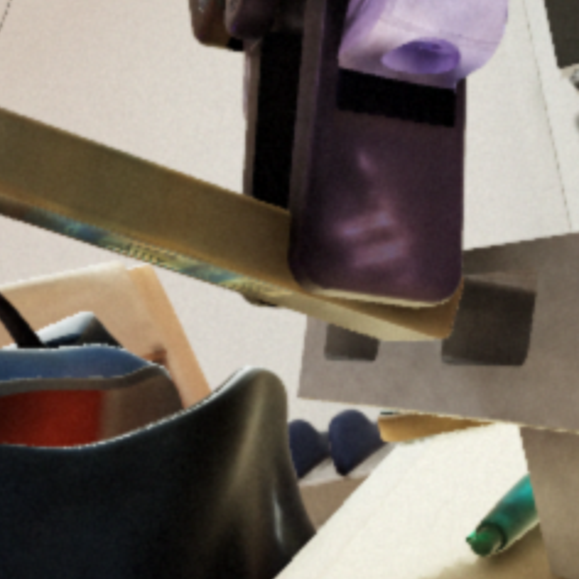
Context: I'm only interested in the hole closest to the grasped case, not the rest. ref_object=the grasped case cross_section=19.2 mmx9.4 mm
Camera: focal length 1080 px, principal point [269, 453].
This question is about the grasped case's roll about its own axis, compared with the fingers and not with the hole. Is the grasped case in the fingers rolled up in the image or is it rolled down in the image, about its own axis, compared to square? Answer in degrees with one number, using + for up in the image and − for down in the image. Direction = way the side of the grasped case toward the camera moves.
-1

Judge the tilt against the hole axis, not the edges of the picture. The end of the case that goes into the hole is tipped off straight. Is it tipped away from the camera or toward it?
toward

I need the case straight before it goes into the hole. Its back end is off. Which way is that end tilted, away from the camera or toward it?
Away from the camera.

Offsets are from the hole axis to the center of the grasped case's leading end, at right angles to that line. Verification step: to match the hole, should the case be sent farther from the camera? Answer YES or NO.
NO

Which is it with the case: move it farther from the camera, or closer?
Move it closer to the camera, 3.3 mm.
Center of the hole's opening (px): [486, 319]
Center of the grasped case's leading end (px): [427, 310]
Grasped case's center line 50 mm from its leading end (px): [88, 194]
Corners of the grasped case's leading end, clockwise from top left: [405, 283], [470, 274], [452, 341], [389, 343]
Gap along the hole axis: 7.6 mm
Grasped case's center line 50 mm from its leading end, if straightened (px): [78, 253]
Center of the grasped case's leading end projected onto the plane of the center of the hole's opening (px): [473, 318]
